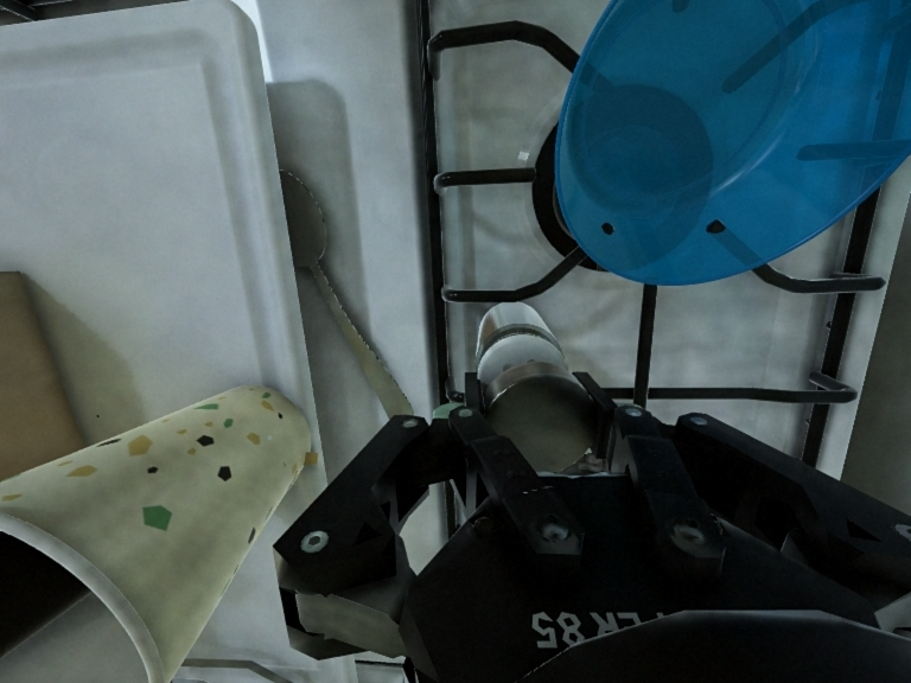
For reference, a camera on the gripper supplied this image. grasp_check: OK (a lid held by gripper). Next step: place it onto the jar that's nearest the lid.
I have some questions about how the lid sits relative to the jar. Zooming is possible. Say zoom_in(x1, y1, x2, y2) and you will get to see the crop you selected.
zoom_in(420, 310, 630, 520)
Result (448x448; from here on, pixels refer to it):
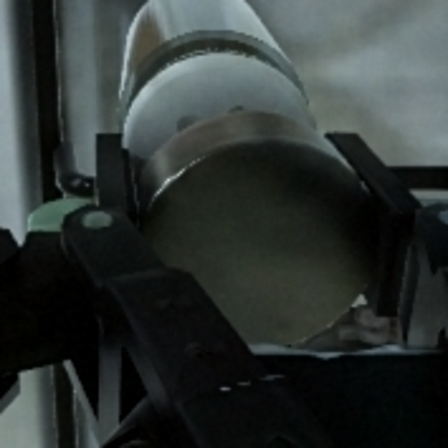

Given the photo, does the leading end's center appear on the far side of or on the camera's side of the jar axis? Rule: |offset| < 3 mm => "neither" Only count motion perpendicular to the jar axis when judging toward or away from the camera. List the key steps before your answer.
Leading end at (241, 213), jar at (220, 154)
Gap along the axis ≈ 6.5 mm
Pushed straight on, it lands at (237, 199)
Its miss has a component of 47.5 px away from the camera
Scale that way ≈ 4.63 px/mm
Offset = 47.5 / 4.63 = 10.3 mm
So: Far side

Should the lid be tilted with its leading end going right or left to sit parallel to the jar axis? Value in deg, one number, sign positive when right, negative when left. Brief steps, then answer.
Leading end at (241, 213)
10 mm back along its center line: (253, 240)
If it were straight, that would be at (247, 237)
The difference has a component of 5.0 px right
At about 5.59 px/mm, that's 5.0 / 5.59 = 0.9 mm
Its back end leans asin(0.9 / 10) = 5° that way, so its leading end points left
So: 5

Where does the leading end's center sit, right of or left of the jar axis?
Right

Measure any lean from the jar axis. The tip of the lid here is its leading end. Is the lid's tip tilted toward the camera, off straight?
Yes.

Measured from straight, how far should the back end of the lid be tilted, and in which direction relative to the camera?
5°, toward the camera

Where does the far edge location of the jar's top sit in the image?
(241, 241)

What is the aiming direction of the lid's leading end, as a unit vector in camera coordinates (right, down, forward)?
[-0.01, -0.32, 0.95]

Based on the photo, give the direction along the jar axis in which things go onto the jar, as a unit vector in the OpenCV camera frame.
[0.10, -0.25, 0.96]

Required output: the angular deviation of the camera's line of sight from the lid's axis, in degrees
32 degrees
